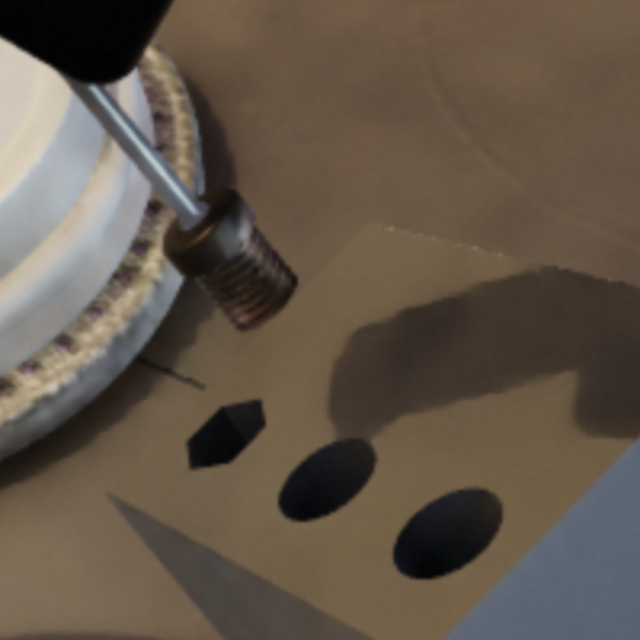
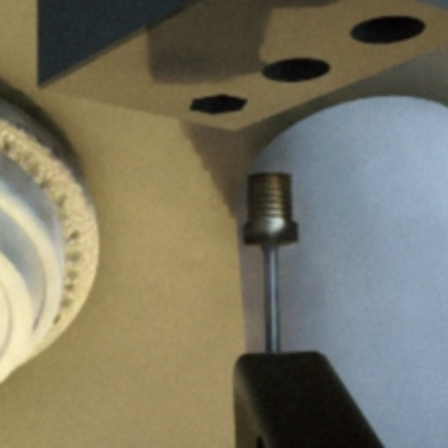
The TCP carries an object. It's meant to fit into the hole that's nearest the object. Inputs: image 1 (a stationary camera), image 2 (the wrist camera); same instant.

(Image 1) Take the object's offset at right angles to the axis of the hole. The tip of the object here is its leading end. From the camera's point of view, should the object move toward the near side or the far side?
Toward the near side.
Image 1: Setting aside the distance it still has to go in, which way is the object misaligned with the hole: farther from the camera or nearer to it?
Farther
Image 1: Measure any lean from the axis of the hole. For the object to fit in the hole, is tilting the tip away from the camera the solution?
Yes
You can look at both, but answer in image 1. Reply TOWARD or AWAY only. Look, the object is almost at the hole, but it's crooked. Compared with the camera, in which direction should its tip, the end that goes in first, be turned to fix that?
AWAY
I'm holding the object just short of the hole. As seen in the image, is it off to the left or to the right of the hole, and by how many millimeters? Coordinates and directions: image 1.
To the right, 4.3 mm
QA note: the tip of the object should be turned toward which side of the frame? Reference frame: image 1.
Left
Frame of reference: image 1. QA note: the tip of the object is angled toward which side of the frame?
Right
